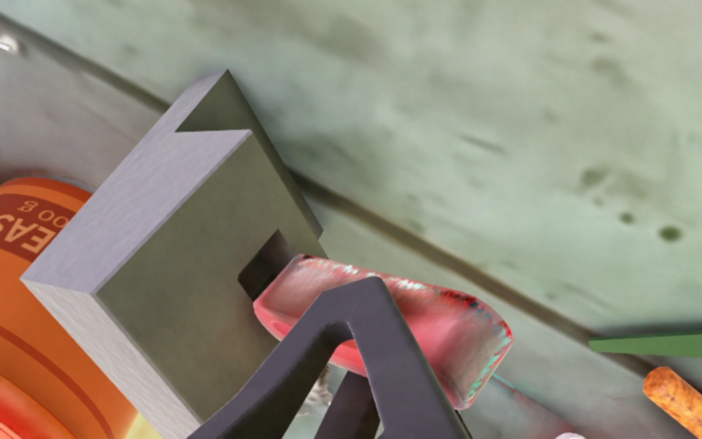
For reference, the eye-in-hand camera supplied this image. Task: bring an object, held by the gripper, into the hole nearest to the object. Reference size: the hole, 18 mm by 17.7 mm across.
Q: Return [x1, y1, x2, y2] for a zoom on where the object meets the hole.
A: [150, 39, 550, 439]
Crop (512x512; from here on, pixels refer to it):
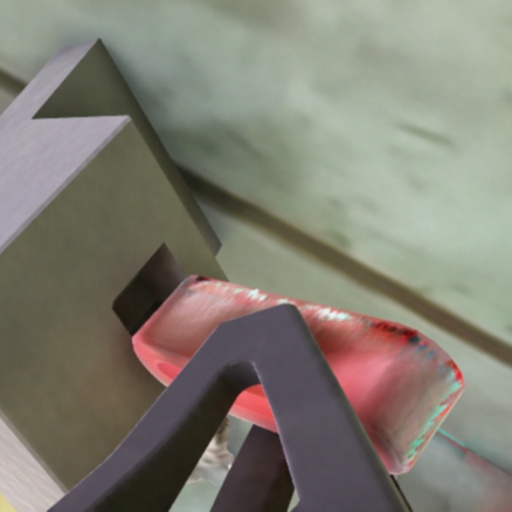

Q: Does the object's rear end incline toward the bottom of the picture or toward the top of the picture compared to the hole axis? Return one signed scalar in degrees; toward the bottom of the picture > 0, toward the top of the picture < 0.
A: 5

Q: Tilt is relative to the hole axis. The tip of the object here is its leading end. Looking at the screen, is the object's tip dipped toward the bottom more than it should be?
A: No

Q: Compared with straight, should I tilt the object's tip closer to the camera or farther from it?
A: Closer to the camera.

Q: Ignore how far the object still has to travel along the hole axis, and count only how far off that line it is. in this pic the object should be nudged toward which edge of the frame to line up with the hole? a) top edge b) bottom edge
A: a
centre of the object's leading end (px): [165, 329]
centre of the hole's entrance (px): [159, 306]
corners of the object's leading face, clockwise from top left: [180, 282], [204, 316], [150, 377], [124, 343]
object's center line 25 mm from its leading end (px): [250, 356]
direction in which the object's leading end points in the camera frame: [-0.66, -0.12, 0.74]
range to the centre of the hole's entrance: 20.3 cm
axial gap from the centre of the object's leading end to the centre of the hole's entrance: 2.7 mm
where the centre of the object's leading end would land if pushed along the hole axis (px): [156, 328]
